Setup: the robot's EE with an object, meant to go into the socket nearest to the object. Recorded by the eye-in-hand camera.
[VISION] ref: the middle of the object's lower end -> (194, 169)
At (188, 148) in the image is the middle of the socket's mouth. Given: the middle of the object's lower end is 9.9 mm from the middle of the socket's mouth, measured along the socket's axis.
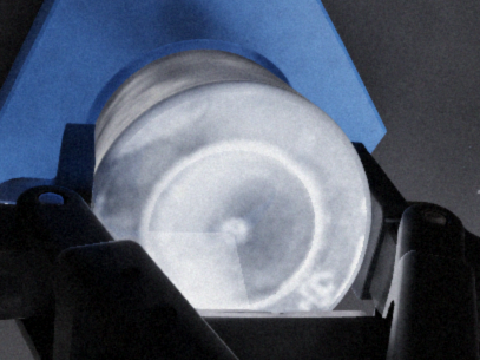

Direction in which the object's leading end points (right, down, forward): [-0.02, -0.17, 0.98]
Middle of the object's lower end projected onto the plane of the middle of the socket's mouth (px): (189, 148)
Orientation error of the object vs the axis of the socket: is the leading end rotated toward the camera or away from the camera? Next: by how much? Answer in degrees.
Away, 18 degrees
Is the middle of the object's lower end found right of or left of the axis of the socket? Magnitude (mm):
Right, 0.4 mm
